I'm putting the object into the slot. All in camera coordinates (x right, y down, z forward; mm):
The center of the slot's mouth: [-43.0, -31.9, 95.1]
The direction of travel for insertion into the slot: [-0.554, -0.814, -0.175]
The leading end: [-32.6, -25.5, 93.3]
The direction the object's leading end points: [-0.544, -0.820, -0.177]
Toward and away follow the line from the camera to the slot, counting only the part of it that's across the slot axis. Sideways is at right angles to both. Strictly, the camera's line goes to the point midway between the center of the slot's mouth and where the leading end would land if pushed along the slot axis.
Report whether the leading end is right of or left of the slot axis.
Right
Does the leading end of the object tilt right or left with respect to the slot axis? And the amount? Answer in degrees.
1° right
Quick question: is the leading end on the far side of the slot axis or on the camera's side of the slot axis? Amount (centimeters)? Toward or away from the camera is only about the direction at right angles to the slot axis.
0.4 cm to the camera's side
